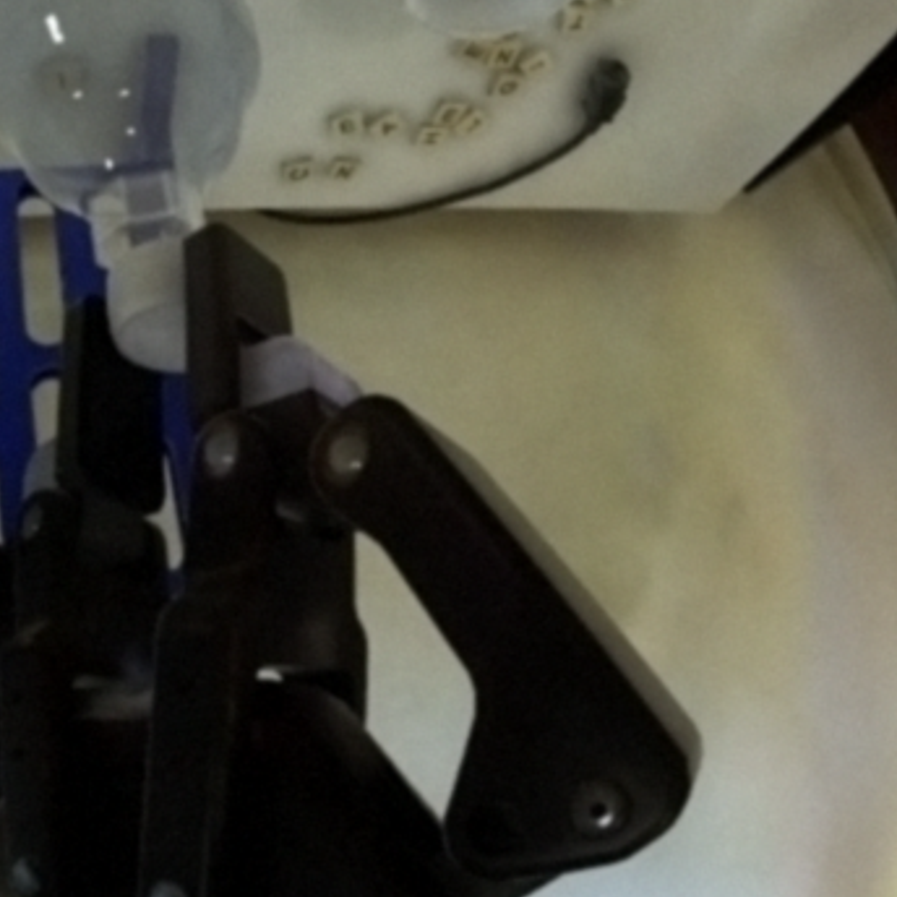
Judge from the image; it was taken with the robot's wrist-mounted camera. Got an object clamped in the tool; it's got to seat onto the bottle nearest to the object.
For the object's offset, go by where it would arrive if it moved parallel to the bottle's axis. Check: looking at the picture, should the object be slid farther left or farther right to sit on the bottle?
Farther left
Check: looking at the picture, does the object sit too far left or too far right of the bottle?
Too far right
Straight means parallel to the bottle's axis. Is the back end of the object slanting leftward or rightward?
It slants leftward.
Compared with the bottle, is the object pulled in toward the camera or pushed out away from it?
Pushed out
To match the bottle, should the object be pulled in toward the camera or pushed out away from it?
Pulled in
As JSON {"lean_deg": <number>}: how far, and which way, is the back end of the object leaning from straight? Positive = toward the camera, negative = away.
{"lean_deg": 8}
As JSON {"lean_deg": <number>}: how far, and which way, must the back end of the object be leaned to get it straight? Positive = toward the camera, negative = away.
{"lean_deg": -8}
